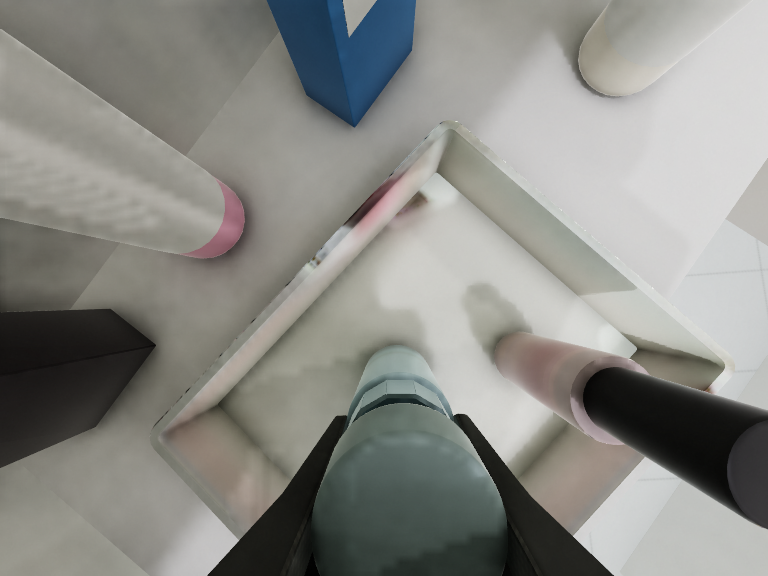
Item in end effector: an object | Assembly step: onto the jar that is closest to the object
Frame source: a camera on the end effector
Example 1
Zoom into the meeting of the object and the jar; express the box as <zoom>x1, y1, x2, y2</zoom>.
<zoom>250, 290, 530, 570</zoom>
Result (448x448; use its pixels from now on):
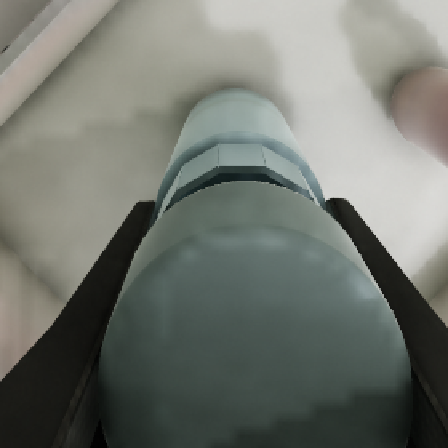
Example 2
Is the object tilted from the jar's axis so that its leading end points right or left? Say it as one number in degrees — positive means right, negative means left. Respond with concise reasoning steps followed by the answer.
Leading end at (246, 302)
10 mm back along its center line: (251, 354)
If it were straight, that would be at (250, 354)
The difference has a component of 0.7 px right
At about 6.89 px/mm, that's 0.7 / 6.89 = 0.1 mm
Its back end leans asin(0.1 / 10) = 1° that way, so its leading end points left
Answer: -1
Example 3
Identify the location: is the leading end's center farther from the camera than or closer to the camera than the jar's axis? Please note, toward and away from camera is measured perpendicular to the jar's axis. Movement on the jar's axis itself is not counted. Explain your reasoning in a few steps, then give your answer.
Leading end at (246, 302), jar at (242, 259)
Gap along the axis ≈ 7.7 mm
Pushed straight on, it lands at (244, 272)
Its miss has a component of 12.7 px farther from the camera
Scale that way ≈ 5.38 px/mm
Offset = 12.7 / 5.38 = 2.4 mm
Answer: Farther
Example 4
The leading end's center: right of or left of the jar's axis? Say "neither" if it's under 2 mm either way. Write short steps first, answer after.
Leading end at (246, 302), jar at (242, 259)
Gap along the axis ≈ 7.7 mm
Pushed straight on, it lands at (244, 272)
Its miss has a component of 1.4 px right
Scale that way ≈ 5.2 px/mm
Offset = 1.4 / 5.2 = 0.3 mm
Answer: neither
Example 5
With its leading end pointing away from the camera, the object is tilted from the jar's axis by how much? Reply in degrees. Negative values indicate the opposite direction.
0
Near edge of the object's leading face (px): (238, 177)
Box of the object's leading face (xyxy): [125, 178, 369, 431]
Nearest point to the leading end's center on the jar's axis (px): (244, 288)
